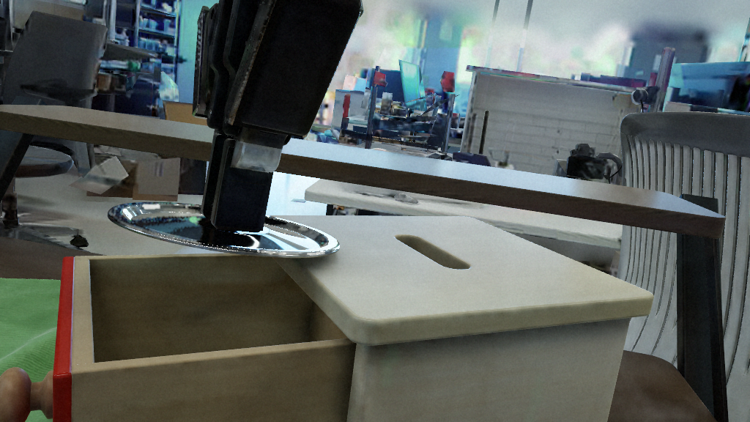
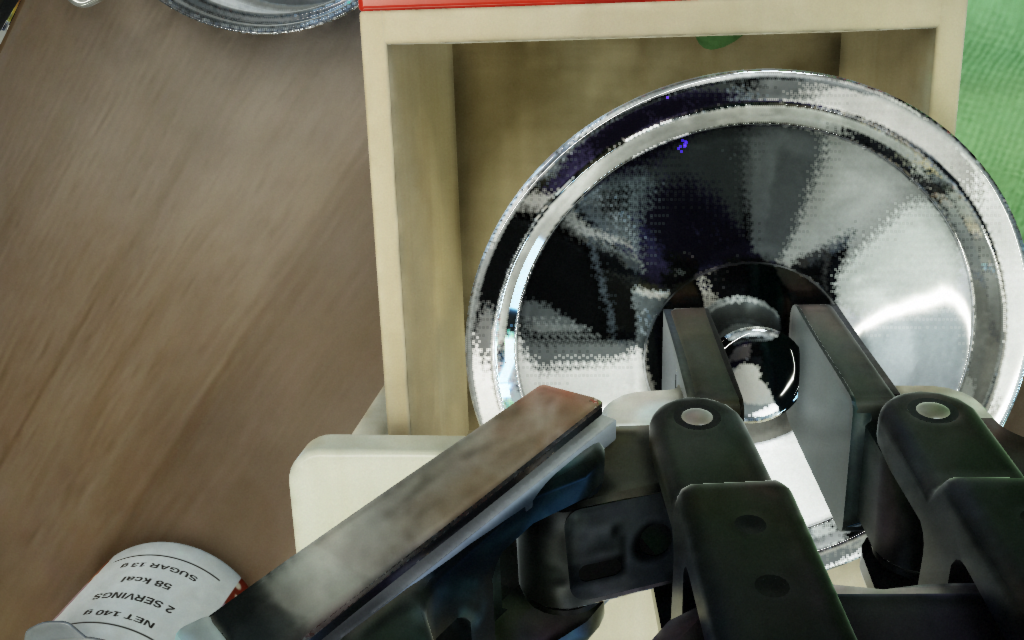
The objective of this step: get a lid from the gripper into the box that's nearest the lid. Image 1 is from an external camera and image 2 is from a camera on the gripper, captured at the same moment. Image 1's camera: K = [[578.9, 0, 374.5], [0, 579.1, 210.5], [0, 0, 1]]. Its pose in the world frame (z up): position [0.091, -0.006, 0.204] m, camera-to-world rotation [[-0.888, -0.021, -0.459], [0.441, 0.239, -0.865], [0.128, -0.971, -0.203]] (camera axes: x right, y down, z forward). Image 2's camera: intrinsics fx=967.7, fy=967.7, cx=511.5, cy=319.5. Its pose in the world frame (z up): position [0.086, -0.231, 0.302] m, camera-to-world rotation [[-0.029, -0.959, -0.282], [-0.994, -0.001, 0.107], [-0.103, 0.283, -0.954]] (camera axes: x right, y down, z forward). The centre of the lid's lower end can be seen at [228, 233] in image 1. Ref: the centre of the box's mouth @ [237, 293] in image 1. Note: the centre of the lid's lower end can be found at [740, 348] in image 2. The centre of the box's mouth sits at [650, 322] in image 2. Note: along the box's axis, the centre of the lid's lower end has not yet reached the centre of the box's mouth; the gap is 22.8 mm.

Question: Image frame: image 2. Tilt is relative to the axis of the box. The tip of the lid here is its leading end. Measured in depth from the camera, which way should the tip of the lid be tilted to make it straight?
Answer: Away from the camera
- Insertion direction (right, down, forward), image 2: [0.10, -0.28, 0.95]
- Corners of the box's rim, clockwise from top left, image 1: [88, 258], [317, 255], [409, 334], [93, 362]
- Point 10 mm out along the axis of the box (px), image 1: [239, 271]
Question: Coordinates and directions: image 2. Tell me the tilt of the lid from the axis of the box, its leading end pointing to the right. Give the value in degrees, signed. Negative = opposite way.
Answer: -2
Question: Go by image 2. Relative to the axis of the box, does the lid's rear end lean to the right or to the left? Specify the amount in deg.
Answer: Right, 2 degrees
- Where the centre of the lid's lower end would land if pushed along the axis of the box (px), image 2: [726, 313]
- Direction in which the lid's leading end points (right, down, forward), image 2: [0.04, -0.37, 0.93]
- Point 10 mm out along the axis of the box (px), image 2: [652, 337]
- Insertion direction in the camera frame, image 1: [-0.13, 0.97, 0.20]
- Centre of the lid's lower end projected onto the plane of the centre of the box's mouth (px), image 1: [224, 281]
